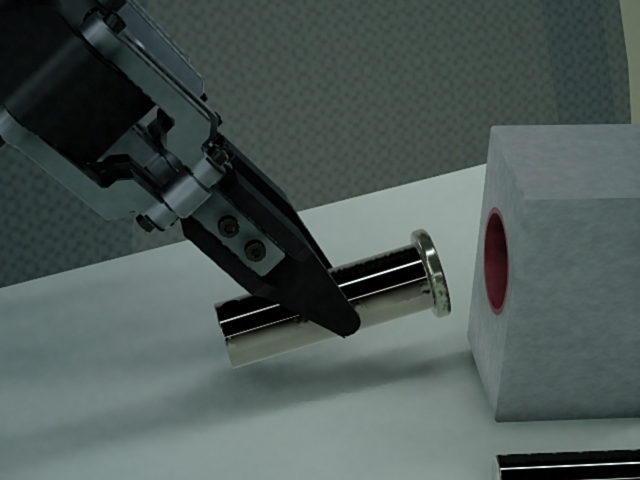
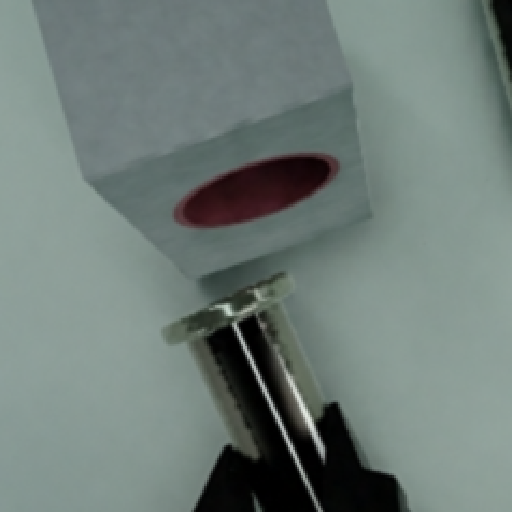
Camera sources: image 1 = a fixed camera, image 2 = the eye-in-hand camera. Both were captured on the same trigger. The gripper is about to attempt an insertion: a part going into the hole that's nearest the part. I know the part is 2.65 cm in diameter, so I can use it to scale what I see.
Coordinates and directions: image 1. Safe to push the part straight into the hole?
Not yet. Swing the part's tail end 15 deg toward the top of the picture and 3 deg to the near side, pivoting on its leading end. Move the part 2.5 mm toward the top of the picture and 16.4 mm to the near side. Then guide it straight in.
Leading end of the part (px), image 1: [437, 271]
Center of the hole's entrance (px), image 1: [495, 261]
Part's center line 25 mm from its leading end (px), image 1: [355, 296]
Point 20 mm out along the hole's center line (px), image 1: [425, 262]
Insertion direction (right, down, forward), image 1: [0.99, -0.02, 0.11]
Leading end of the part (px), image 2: [222, 298]
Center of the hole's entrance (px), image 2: [256, 192]
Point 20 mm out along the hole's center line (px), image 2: [289, 299]
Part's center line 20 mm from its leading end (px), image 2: [266, 396]
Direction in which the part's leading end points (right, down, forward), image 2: [-0.41, -0.90, -0.12]
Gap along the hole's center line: 13.5 mm
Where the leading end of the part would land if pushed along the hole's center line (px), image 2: [202, 231]
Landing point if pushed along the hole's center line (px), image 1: [482, 270]
